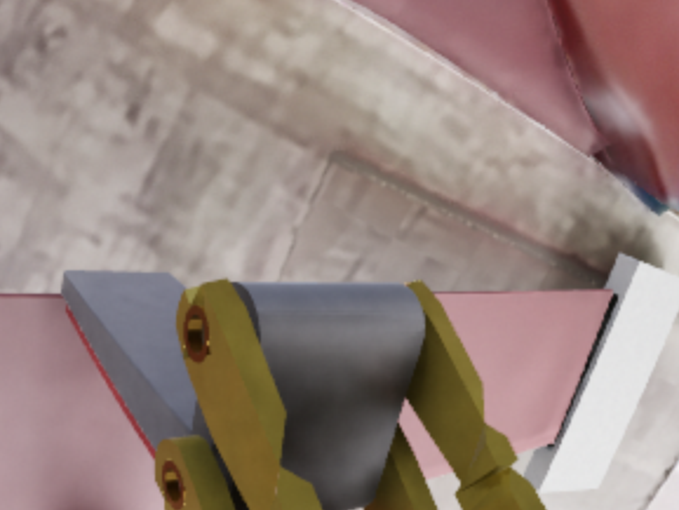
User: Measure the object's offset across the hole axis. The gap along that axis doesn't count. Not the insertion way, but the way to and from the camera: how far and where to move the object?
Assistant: 5 mm farther from the camera

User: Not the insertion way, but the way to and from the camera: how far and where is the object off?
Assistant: 5 mm too close to the camera

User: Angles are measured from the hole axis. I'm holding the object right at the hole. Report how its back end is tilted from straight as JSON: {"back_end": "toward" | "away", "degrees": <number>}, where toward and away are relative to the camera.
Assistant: {"back_end": "toward", "degrees": 3}

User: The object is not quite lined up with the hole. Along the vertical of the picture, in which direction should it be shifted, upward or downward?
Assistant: Downward

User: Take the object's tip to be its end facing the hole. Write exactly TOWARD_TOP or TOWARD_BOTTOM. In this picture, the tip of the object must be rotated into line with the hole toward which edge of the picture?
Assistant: TOWARD_BOTTOM

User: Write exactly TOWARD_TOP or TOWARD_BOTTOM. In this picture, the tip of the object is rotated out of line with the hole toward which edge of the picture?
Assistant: TOWARD_TOP

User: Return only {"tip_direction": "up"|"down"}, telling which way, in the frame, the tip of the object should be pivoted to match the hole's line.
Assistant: {"tip_direction": "down"}

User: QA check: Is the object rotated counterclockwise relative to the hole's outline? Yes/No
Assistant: No

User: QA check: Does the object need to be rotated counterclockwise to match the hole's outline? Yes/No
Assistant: Yes

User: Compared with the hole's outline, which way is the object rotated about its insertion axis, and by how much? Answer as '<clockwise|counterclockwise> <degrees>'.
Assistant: clockwise 3
